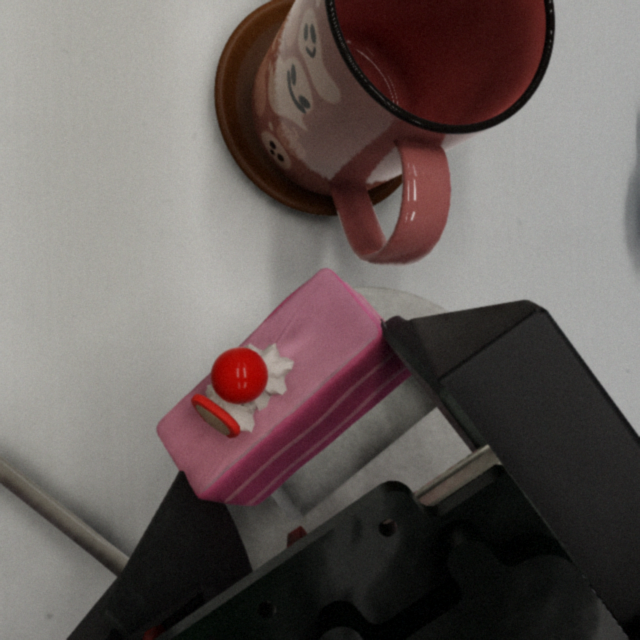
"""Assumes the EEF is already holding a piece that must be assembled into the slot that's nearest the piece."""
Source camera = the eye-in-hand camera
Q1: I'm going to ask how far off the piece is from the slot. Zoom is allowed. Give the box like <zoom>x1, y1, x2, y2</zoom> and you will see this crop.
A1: <zoom>130, 170, 490, 530</zoom>
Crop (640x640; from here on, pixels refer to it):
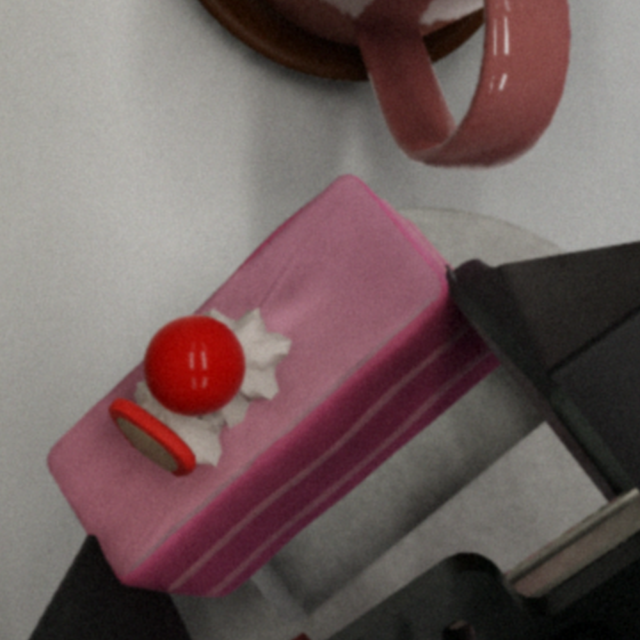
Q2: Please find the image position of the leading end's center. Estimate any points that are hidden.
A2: (319, 418)
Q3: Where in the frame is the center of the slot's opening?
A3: (378, 466)
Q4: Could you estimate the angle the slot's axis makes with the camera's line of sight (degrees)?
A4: 22°
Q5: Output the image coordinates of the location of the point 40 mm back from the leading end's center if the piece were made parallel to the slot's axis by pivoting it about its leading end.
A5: (224, 336)
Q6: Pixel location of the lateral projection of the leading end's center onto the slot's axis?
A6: (307, 404)
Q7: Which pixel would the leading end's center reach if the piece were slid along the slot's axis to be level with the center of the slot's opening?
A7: (389, 478)
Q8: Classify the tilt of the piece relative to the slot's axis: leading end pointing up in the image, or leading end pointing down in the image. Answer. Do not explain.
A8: Up
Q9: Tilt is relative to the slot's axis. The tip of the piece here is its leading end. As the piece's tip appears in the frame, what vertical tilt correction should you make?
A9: Tip tilted down
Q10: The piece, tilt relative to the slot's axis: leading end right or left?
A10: Right
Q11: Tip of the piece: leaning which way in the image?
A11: Right
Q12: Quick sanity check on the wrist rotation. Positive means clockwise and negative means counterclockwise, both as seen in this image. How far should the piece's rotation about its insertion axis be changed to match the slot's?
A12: -2°
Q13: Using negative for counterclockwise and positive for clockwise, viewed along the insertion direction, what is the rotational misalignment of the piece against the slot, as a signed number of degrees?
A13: +2°
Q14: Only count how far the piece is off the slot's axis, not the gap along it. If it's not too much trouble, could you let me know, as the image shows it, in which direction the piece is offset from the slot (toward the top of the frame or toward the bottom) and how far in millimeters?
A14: Toward the bottom of the frame, 2.6 mm
